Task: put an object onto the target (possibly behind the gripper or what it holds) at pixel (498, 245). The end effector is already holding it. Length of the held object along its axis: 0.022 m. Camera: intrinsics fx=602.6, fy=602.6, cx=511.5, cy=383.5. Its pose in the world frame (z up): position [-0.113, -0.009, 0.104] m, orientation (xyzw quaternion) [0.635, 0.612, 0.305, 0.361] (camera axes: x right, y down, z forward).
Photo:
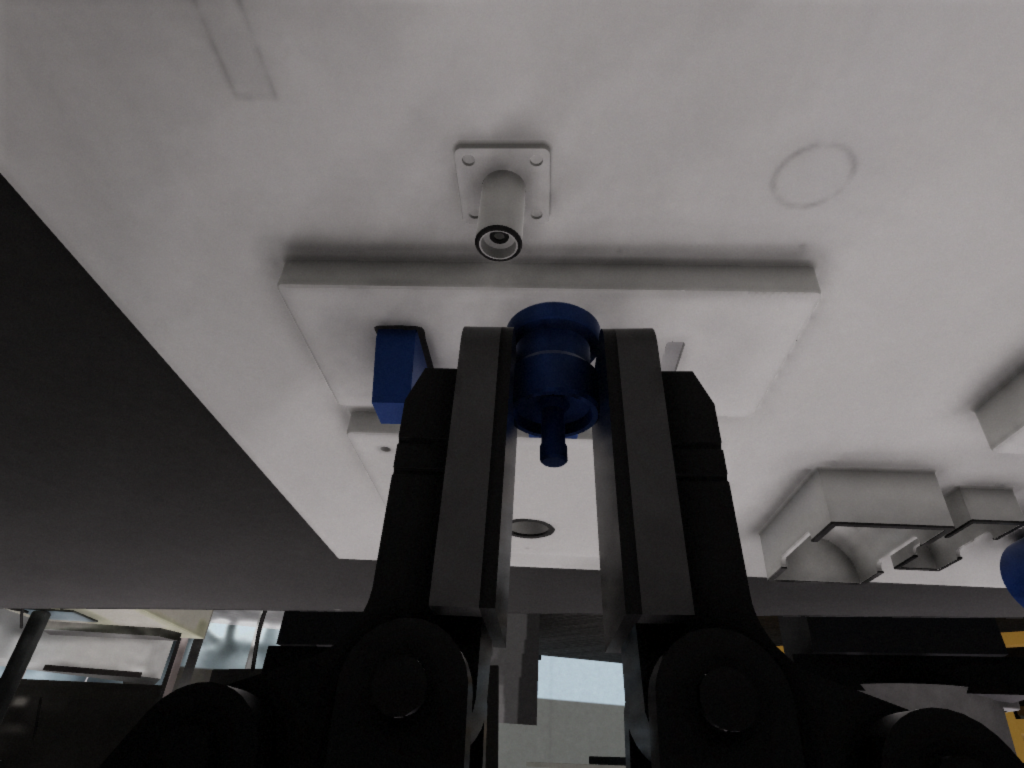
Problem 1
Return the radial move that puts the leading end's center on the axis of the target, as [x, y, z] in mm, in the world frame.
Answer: [2.5, -10.0, 0.0]

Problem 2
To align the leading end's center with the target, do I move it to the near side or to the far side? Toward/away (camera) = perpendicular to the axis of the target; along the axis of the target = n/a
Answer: Far side

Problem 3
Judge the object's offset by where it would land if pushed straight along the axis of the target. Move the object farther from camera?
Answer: Yes

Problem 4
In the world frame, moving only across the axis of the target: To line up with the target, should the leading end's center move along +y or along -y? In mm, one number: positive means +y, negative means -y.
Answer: -10.0

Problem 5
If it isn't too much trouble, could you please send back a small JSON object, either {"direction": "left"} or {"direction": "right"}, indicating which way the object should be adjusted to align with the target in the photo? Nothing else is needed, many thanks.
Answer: {"direction": "left"}

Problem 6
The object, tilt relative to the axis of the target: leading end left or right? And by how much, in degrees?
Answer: Left, 1°

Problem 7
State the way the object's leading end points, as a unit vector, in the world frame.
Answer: [0.01, -0.02, -1.00]

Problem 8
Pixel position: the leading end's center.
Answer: [553, 331]

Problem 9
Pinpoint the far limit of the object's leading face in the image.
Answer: [549, 359]

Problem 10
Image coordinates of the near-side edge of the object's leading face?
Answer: [557, 299]

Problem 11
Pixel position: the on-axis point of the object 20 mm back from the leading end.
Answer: [552, 448]

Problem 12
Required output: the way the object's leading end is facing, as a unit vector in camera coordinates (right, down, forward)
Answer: [0.04, -0.83, 0.56]

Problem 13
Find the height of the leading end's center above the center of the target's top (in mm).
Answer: 21.4 mm

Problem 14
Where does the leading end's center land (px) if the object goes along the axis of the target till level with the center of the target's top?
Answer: [555, 234]
